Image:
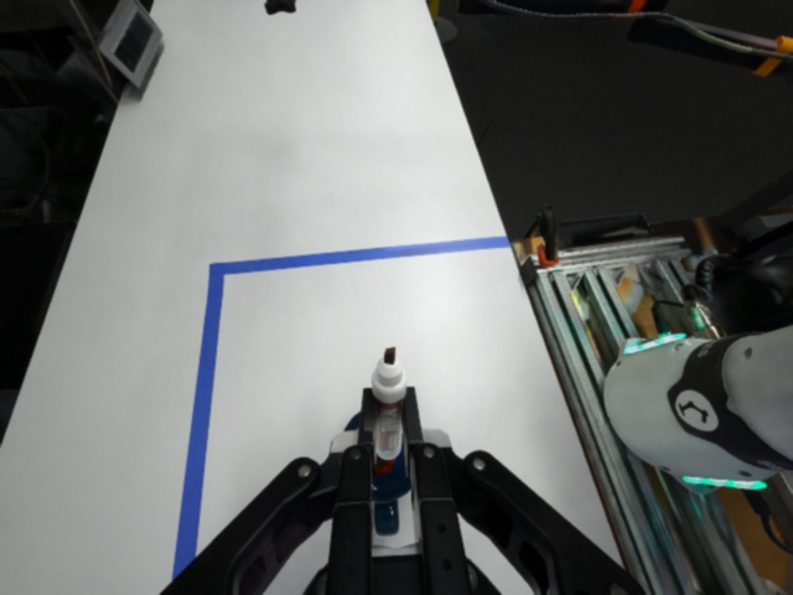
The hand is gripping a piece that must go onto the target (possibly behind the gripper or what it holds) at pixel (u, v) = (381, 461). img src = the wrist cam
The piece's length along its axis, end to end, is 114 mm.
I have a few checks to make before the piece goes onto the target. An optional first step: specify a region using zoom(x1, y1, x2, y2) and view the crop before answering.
zoom(330, 390, 460, 520)
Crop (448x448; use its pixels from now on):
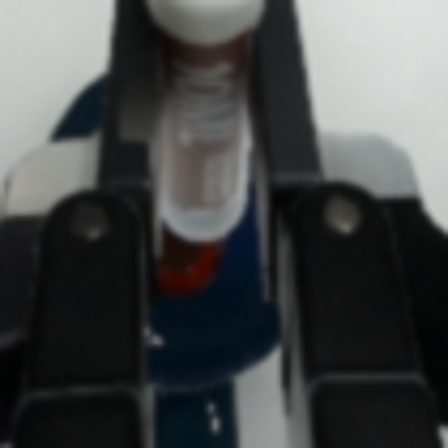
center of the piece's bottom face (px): (202, 194)
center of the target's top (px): (177, 245)
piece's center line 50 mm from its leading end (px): (204, 83)
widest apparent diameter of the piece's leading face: 94 px
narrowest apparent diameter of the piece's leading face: 88 px
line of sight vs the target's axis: 4°
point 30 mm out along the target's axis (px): (174, 260)
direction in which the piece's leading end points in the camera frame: [-0.03, 0.71, 0.70]
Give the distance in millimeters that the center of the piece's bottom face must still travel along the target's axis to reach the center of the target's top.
Unclear when looking along the axis: about 0 to 18 mm. A look from the side would settle it.
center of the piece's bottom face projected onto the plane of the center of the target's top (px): (202, 193)
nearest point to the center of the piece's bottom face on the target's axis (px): (176, 246)
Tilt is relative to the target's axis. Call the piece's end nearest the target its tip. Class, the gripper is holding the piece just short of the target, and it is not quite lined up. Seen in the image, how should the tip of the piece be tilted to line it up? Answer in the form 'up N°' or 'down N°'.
up 21°
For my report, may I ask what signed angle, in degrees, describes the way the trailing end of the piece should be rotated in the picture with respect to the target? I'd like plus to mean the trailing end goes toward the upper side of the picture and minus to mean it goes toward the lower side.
-21°
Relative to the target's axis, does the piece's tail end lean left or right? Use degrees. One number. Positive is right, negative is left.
0
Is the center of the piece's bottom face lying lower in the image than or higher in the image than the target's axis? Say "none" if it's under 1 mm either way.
higher
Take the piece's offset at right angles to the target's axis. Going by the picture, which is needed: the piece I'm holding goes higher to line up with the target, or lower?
lower
